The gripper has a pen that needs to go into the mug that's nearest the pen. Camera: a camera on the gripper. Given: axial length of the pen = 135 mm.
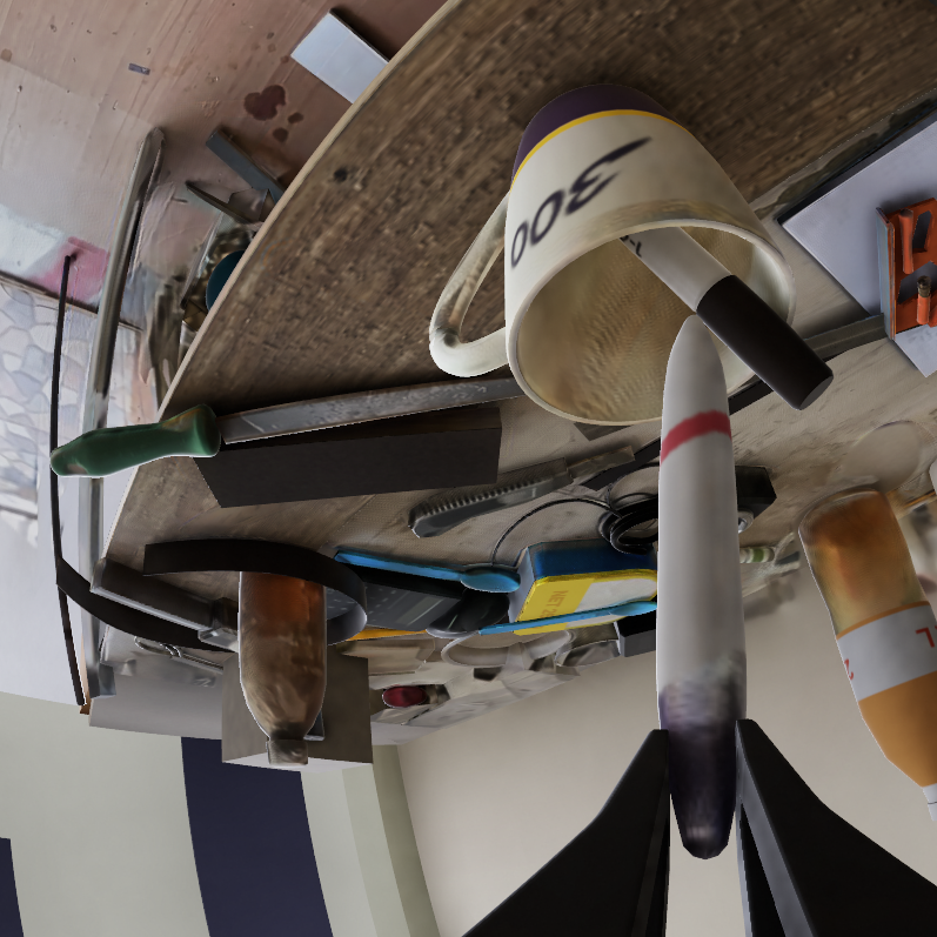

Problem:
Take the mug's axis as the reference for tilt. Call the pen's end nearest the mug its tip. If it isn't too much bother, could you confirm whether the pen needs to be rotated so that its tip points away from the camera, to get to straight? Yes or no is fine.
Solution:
No
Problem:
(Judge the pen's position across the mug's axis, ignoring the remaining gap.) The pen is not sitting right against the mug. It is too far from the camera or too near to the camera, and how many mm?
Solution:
Too near to the camera, by 4.1 mm.
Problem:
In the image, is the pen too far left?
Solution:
No
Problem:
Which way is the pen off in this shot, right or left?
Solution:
It's off to the right.
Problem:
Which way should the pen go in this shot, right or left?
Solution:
It should go left.
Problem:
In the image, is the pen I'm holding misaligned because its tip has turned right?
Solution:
Yes
